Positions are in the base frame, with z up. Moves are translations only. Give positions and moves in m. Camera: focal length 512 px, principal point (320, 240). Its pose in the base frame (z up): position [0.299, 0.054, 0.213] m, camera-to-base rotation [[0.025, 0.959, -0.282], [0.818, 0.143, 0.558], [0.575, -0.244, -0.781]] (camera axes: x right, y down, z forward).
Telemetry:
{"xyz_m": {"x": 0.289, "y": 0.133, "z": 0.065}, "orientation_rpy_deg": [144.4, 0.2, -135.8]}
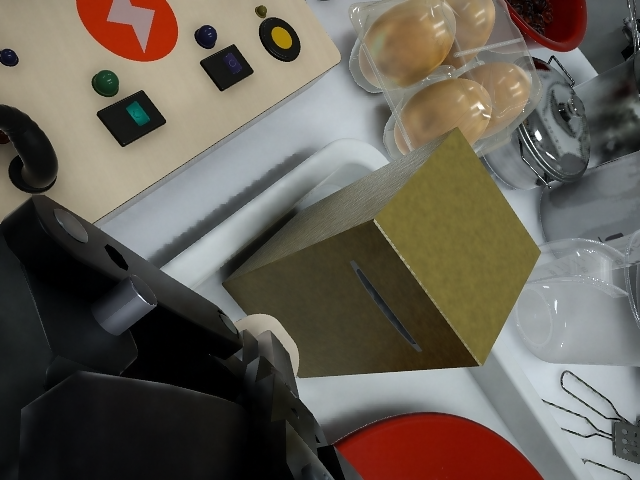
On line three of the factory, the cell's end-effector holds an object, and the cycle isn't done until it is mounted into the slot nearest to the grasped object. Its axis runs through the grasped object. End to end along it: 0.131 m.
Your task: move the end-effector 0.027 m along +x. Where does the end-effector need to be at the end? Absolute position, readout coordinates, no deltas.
{"x": 0.316, "y": 0.133, "z": 0.065}
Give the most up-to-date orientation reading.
[144.4, 0.2, -135.8]
